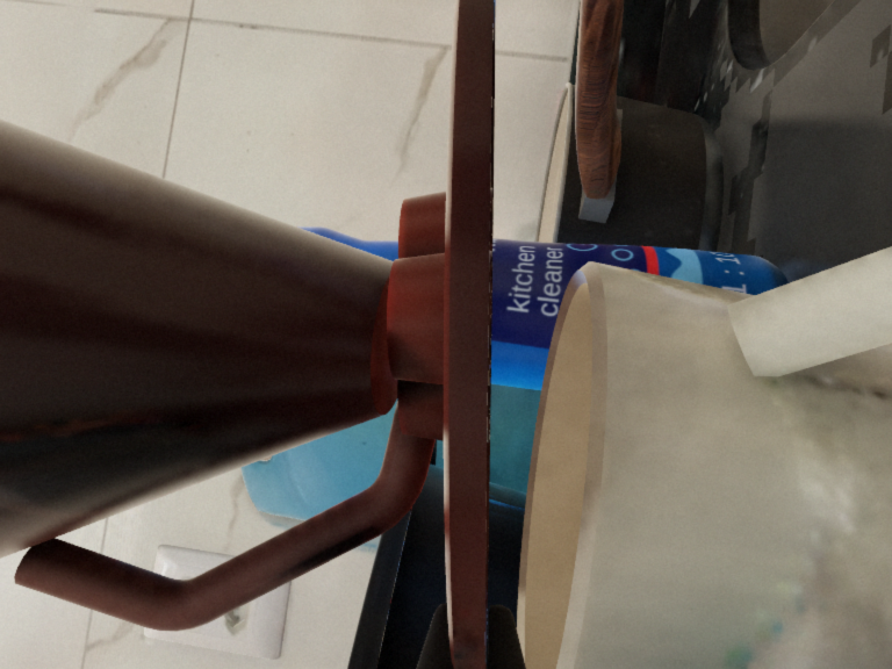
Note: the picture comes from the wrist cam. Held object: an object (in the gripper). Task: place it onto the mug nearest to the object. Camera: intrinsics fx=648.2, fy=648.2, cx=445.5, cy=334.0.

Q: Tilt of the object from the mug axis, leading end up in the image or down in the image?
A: Up
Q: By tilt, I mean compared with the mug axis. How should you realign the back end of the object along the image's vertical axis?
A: Tilt it up
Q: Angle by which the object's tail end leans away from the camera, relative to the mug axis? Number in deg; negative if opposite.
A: 1
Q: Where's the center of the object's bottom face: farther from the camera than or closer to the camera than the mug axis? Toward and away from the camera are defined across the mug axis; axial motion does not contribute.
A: Farther
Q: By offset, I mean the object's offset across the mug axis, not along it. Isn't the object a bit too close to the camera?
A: No
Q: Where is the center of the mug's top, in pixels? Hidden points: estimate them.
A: (547, 486)
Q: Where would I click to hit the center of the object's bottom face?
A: (491, 316)
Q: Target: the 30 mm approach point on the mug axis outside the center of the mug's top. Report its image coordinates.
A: (392, 462)
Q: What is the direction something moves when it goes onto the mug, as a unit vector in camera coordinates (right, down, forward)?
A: [0.99, 0.13, -0.07]
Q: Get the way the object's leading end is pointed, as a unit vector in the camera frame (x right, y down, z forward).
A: [1.00, 0.01, -0.07]
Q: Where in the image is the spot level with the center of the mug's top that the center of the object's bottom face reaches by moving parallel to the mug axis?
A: (564, 326)
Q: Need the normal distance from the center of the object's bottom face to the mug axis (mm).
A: 32
